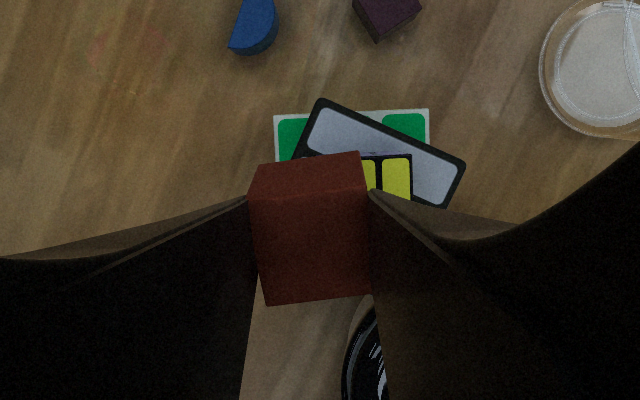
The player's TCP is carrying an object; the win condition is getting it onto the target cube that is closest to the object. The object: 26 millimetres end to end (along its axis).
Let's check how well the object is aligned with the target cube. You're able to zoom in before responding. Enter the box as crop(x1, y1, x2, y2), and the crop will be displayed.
crop(110, 0, 480, 370)
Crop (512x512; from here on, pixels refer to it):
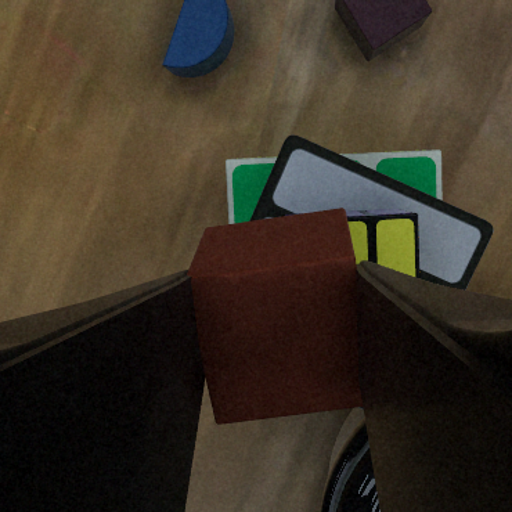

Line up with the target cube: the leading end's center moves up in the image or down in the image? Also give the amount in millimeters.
down, 2.7 mm

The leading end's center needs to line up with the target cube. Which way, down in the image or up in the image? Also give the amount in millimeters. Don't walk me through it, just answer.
down, 2.7 mm

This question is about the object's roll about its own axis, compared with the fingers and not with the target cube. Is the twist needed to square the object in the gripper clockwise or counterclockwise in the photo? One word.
clockwise

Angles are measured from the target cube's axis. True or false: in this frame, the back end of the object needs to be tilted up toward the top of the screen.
True

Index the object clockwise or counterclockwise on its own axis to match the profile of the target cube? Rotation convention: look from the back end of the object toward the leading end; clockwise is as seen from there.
clockwise

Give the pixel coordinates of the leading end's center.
[285, 281]

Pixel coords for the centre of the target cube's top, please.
[350, 286]

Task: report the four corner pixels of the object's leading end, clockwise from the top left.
[204, 226], [344, 206], [361, 333], [230, 351]

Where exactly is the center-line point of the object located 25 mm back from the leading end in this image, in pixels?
[282, 344]

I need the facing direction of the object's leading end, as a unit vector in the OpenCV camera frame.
[0.01, -0.37, 0.93]

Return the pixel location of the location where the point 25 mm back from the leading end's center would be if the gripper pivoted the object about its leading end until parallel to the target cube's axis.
[280, 304]

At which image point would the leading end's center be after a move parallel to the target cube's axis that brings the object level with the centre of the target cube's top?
[287, 273]
